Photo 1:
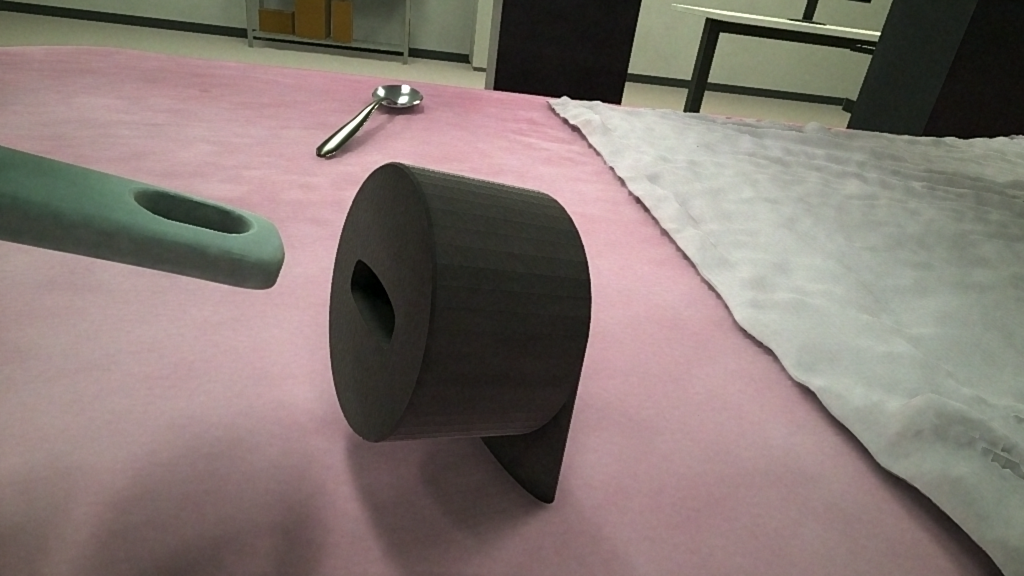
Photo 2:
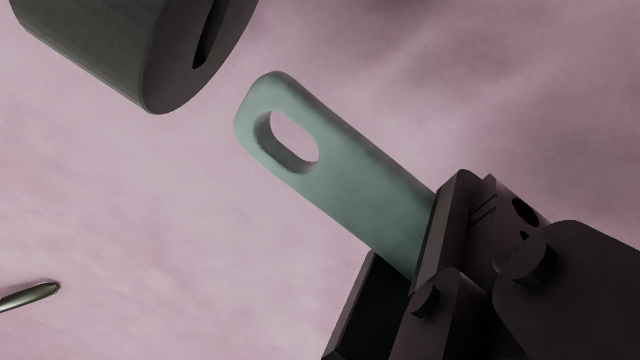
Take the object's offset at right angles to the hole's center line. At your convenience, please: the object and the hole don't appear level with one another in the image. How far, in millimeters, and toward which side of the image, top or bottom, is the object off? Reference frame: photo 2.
Toward the bottom, 9.8 mm
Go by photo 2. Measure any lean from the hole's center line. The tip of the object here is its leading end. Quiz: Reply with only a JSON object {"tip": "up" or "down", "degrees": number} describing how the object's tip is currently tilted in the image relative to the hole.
{"tip": "up", "degrees": 4}
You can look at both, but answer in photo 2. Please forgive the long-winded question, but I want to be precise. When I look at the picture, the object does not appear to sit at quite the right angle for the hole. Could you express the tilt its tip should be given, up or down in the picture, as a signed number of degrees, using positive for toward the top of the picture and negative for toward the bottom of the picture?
-4°
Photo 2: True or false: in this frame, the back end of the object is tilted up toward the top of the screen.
False
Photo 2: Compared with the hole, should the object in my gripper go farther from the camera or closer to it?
It should go closer to the camera.
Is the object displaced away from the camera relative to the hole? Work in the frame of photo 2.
Yes
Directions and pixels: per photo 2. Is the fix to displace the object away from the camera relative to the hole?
No
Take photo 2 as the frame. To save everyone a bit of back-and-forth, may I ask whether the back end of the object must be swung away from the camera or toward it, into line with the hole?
Away
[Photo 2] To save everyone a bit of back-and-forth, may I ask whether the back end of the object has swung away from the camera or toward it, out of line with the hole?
Toward
